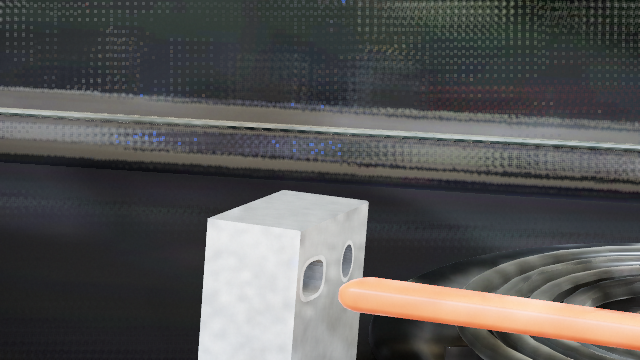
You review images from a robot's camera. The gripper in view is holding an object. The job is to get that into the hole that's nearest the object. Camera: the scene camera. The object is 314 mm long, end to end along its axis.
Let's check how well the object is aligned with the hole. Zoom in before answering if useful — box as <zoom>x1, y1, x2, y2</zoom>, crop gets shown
<zoom>170, 40, 490, 360</zoom>
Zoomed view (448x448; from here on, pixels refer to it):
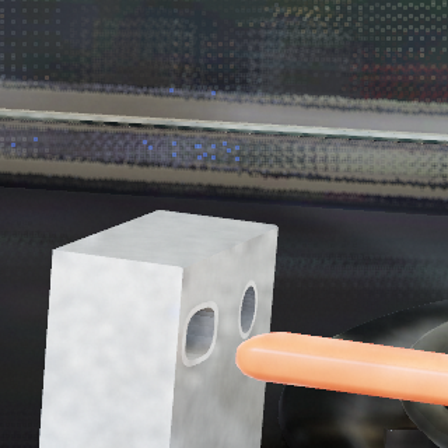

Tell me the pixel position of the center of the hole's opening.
(200, 333)

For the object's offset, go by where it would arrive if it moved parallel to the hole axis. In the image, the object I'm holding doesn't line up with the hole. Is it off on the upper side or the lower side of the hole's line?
lower

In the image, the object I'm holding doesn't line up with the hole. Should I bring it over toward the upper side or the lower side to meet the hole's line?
upper

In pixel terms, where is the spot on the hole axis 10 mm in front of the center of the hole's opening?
(248, 340)

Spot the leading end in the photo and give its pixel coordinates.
(244, 352)

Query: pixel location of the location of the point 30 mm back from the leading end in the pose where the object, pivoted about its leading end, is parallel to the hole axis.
(393, 373)

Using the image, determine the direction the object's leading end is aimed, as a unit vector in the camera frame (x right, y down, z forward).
[-0.90, -0.10, 0.43]

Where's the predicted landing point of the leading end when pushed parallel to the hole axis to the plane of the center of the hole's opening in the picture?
(187, 344)

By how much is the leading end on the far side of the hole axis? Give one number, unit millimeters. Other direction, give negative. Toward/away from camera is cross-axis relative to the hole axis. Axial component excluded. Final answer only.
-7.1

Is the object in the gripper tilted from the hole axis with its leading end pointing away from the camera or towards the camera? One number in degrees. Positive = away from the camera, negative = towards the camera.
+8

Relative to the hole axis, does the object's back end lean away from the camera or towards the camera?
towards

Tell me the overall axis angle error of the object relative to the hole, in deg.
8°
